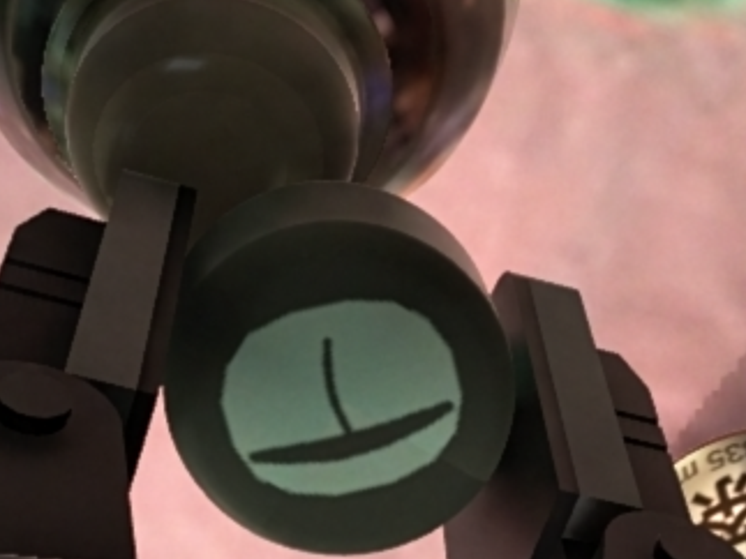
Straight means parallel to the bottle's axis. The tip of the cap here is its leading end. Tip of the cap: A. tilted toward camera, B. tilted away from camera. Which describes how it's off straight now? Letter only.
B
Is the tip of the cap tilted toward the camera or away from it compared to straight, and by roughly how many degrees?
Away from the camera, 11°
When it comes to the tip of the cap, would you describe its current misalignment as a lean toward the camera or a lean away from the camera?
Away
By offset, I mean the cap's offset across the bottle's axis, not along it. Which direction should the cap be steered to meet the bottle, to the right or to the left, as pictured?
It should be steered to the left.
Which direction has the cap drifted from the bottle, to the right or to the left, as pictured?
It has drifted to the right.
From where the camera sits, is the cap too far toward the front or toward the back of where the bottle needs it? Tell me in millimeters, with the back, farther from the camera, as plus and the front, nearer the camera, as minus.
+13 mm
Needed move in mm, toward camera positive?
13 mm
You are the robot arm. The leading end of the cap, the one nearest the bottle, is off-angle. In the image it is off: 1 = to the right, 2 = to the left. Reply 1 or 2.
2
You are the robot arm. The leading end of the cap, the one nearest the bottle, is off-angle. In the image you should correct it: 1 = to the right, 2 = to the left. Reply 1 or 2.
1
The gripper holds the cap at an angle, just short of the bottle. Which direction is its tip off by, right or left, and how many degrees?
Left, 3 degrees
